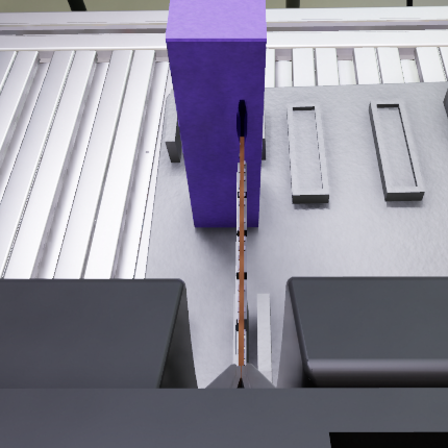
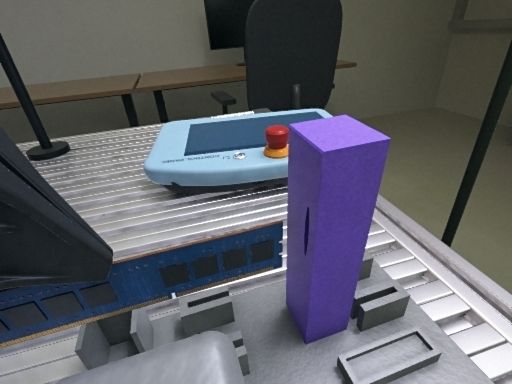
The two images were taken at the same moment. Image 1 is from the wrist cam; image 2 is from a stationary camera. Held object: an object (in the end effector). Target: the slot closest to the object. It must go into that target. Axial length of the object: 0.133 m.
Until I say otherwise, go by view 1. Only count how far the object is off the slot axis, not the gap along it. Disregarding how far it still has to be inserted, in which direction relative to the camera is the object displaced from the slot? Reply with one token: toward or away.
away
